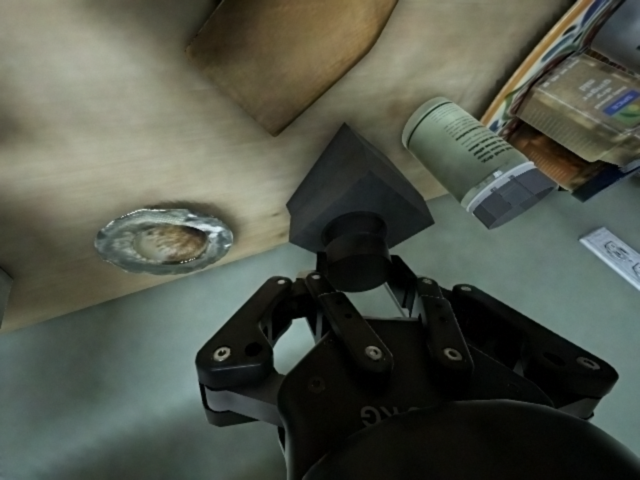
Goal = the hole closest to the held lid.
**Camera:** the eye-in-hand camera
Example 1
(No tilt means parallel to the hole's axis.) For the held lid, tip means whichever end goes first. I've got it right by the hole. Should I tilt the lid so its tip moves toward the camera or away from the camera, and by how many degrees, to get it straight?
Tip toward the camera, 4.8°

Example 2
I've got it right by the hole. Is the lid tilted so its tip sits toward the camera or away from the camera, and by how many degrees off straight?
Tip away from the camera, 4.8°

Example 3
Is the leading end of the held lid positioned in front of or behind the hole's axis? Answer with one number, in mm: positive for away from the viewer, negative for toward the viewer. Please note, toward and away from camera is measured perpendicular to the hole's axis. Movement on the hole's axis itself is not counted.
-0.8

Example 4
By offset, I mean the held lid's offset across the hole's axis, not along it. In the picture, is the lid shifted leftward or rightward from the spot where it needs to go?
It's shifted leftward.

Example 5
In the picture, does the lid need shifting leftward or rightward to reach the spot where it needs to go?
It needs shifting rightward.

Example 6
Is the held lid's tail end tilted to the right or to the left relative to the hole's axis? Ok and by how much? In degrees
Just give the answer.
right, 1.3°
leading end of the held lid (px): [355, 254]
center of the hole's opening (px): [355, 235]
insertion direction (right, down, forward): [-0.02, -0.79, 0.62]
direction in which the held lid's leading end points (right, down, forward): [-0.03, -0.73, 0.68]
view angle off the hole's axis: 51.7°
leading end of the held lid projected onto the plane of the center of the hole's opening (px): [352, 235]
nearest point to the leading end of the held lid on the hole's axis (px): [358, 254]
